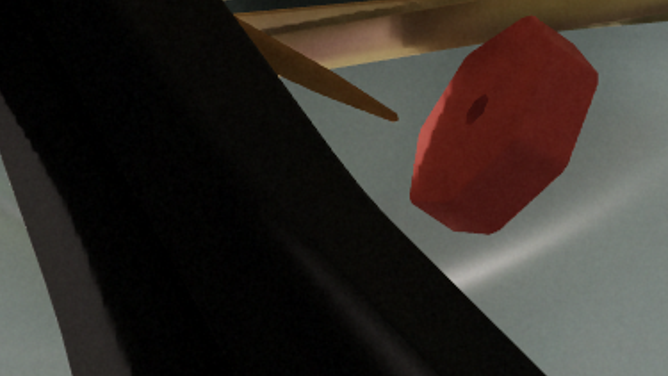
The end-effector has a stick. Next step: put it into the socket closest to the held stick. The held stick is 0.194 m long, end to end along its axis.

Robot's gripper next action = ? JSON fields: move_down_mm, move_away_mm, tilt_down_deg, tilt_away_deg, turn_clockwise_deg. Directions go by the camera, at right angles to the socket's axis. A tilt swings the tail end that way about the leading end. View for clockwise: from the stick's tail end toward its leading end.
{"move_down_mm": -3.5, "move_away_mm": -2.9, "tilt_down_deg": -6, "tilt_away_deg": 6, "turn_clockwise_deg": 0}
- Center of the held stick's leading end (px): (398, 119)
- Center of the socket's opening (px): (476, 109)
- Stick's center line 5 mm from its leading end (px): (338, 89)
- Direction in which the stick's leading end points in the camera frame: [0.83, 0.44, 0.34]
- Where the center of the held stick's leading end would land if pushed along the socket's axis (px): (433, 143)
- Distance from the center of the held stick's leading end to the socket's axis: 5 mm
